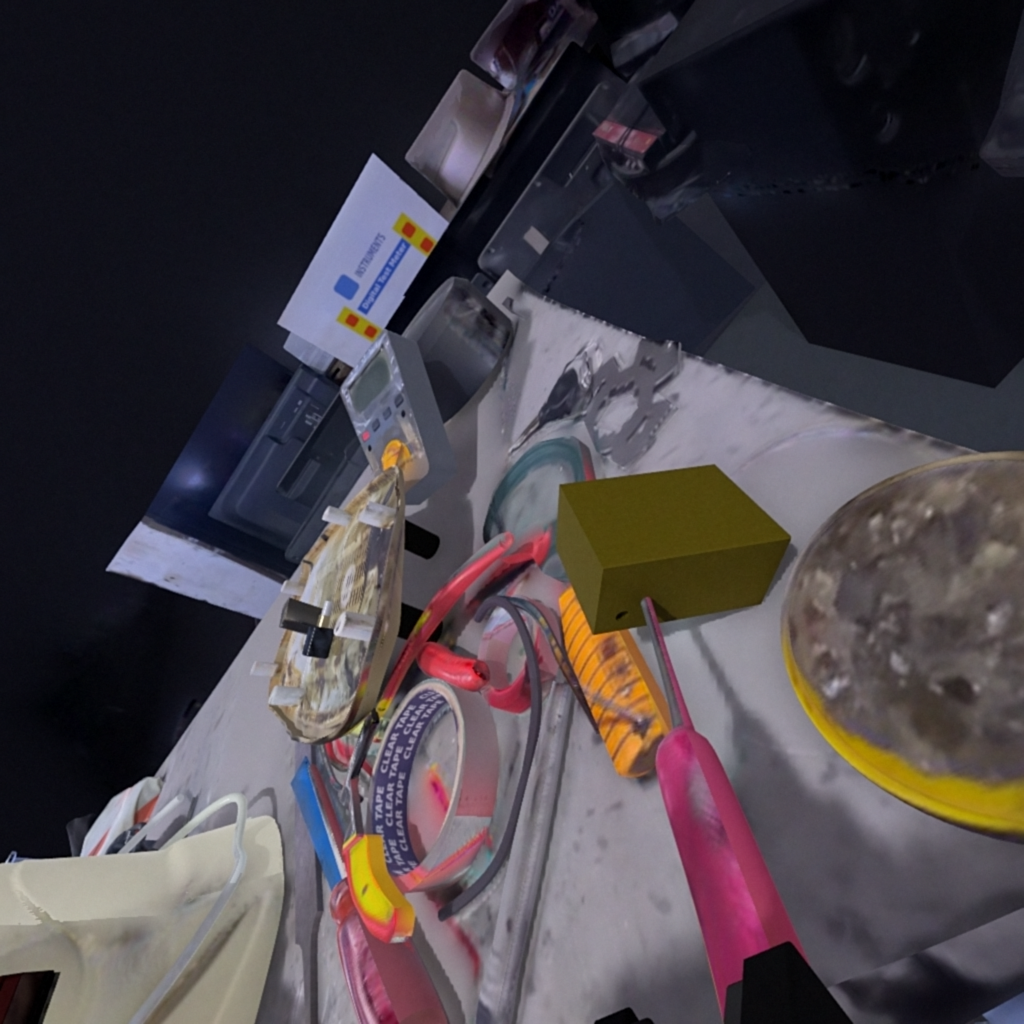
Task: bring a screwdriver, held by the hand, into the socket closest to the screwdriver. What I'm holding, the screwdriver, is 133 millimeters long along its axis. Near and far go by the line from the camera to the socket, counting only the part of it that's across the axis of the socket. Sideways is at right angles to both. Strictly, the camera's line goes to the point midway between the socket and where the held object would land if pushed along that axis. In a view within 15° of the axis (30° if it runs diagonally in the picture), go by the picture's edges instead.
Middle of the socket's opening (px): [622, 616]
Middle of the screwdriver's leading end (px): [645, 601]
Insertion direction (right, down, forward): [-0.20, -0.59, 0.78]
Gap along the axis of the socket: 1.7 mm
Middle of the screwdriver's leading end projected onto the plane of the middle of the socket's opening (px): [643, 598]
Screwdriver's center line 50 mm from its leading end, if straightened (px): [727, 742]
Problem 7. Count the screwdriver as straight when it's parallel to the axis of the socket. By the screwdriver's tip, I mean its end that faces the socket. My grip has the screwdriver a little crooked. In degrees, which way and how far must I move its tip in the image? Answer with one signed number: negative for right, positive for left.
7°
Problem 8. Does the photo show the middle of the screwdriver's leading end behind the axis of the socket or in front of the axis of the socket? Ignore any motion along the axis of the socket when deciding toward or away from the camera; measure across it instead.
In front
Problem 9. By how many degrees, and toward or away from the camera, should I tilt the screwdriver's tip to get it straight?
19 degrees, toward the camera.
